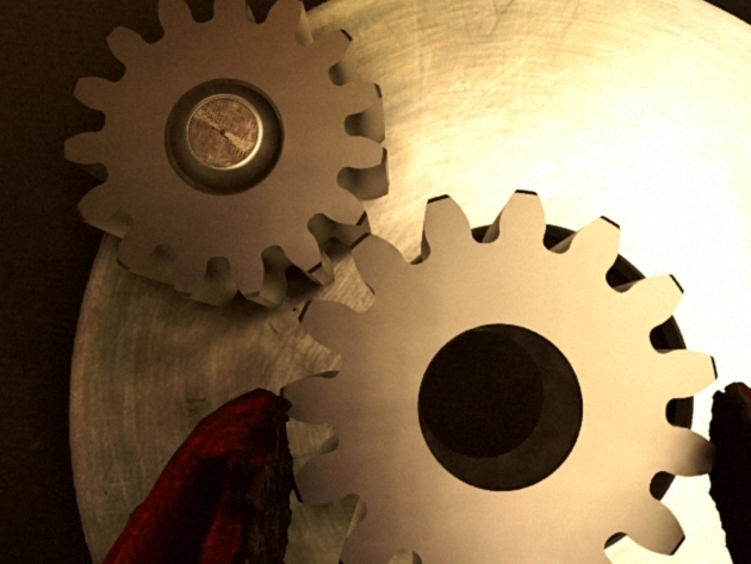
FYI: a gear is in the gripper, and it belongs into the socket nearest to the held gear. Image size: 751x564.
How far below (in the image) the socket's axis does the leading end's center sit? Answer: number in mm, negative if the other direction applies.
-0.6

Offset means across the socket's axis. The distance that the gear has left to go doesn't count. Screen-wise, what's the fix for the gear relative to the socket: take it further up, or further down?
Take it further down on the screen.

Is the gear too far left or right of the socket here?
left

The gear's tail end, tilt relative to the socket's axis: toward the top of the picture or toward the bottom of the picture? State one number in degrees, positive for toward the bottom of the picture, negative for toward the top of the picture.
1

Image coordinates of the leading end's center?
(480, 393)

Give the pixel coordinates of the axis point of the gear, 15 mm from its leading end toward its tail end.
(491, 400)

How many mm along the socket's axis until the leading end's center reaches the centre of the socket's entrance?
Can't tell exactly when looking along the axis: probably 23 to 38 mm. A look from the side would settle it.

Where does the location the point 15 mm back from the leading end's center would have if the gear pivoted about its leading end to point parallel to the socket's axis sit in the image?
(492, 398)

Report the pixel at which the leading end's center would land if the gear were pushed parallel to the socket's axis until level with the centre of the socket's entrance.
(465, 386)

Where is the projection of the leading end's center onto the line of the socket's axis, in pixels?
(552, 398)
